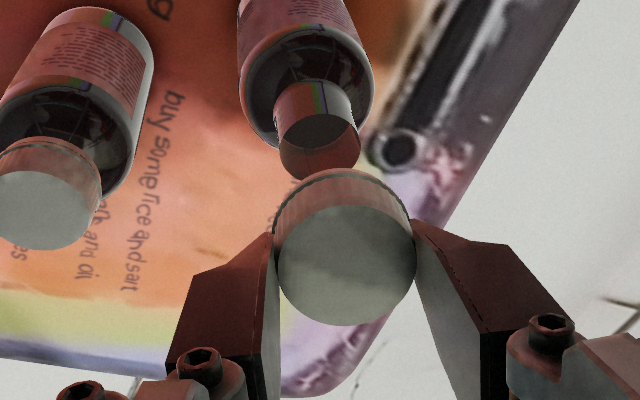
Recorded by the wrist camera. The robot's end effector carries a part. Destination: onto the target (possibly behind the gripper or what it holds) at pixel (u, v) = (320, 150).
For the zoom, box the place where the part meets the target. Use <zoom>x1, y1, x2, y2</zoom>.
<zoom>230, 30, 530, 330</zoom>
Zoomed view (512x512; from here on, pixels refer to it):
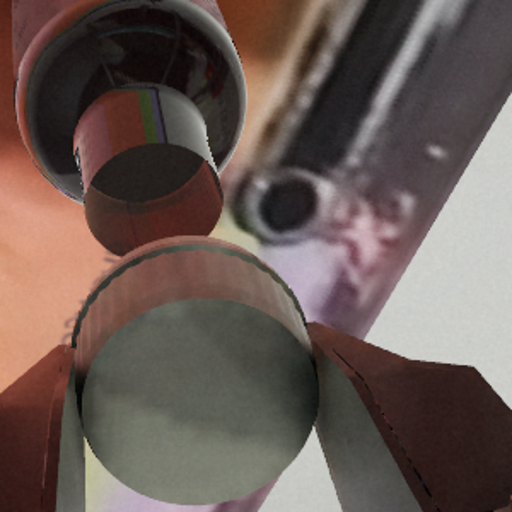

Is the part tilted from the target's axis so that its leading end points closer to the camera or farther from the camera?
Farther

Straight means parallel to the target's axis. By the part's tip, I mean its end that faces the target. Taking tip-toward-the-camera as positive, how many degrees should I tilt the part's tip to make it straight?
14 degrees

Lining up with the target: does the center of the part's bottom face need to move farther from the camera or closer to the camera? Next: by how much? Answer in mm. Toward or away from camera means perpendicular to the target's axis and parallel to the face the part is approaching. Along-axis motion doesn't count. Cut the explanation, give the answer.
Closer, 0.5 mm

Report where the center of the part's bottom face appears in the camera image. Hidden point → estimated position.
(186, 335)

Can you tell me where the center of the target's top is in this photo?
(154, 205)

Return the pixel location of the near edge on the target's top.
(140, 144)

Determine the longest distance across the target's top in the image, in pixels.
141 px

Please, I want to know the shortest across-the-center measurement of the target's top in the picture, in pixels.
118 px

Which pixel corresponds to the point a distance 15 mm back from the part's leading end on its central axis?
(197, 390)

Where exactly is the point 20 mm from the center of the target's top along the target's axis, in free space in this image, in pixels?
(171, 280)

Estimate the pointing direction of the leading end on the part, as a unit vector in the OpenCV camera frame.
[-0.06, -0.40, 0.92]

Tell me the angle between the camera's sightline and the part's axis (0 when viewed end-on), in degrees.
26°

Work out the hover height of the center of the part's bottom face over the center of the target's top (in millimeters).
31.9 mm

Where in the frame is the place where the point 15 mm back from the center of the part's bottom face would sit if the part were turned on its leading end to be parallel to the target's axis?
(204, 413)

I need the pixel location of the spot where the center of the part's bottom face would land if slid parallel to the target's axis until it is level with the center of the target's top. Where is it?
(157, 207)
